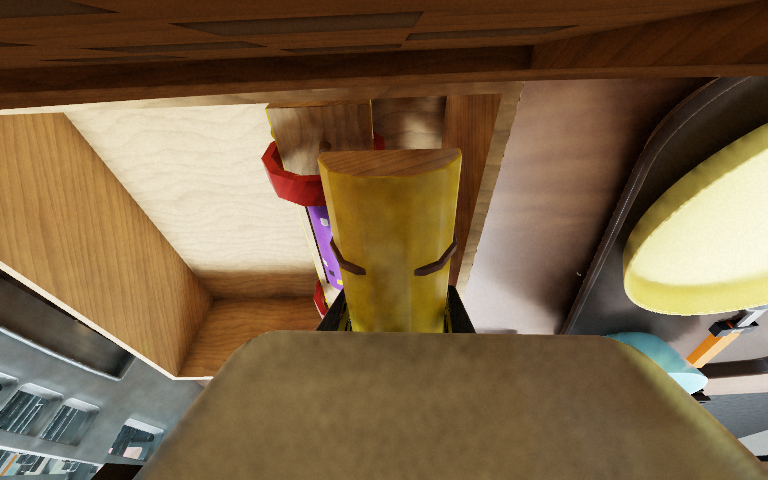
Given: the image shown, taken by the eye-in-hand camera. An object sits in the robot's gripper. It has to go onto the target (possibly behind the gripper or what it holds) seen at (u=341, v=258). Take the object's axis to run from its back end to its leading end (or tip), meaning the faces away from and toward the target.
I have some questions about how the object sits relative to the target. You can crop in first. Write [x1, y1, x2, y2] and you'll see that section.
[180, 120, 510, 450]
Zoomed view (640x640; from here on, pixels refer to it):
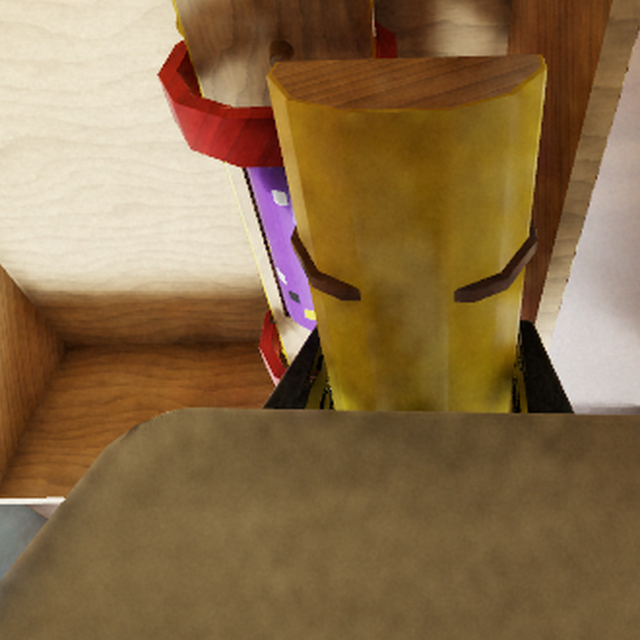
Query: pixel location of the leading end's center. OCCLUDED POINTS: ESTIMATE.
[420, 369]
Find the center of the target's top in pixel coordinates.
[313, 269]
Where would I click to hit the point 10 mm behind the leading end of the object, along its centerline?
[418, 404]
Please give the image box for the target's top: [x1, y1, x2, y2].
[277, 182, 343, 334]
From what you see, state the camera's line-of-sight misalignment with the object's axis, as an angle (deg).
51
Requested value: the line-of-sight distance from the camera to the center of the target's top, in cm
15.5 cm
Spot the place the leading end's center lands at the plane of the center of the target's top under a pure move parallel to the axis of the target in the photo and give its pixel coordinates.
[415, 267]
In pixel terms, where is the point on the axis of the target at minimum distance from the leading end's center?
[300, 370]
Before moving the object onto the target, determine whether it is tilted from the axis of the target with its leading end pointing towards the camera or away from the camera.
away
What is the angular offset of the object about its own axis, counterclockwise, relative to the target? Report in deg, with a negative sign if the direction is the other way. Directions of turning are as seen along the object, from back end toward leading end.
1
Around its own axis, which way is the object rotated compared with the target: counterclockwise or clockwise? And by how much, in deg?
1° counterclockwise
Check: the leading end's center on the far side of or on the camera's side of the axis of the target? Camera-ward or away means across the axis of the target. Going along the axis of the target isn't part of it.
camera's side
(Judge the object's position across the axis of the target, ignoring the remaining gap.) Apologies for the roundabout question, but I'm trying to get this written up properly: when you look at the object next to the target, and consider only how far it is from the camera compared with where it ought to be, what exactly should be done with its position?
Move it farther from the camera
